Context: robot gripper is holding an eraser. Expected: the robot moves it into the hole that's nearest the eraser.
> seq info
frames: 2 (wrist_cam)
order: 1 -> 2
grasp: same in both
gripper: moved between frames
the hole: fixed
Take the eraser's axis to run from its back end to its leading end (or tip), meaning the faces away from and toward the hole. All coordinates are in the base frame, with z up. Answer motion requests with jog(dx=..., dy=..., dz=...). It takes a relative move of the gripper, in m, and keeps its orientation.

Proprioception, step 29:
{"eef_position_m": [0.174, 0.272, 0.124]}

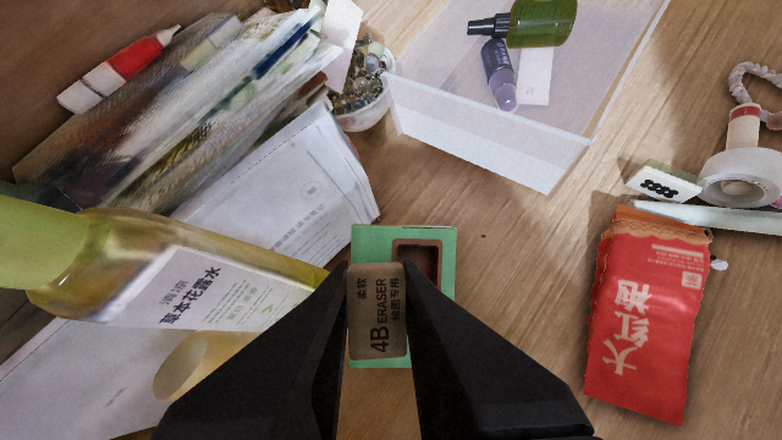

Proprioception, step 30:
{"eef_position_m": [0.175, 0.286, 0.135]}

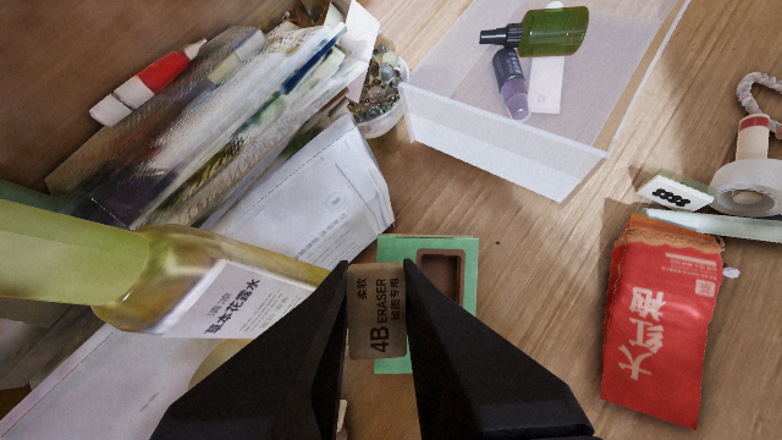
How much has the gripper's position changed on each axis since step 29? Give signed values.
[0.001, 0.014, 0.011]

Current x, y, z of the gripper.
[0.175, 0.286, 0.135]
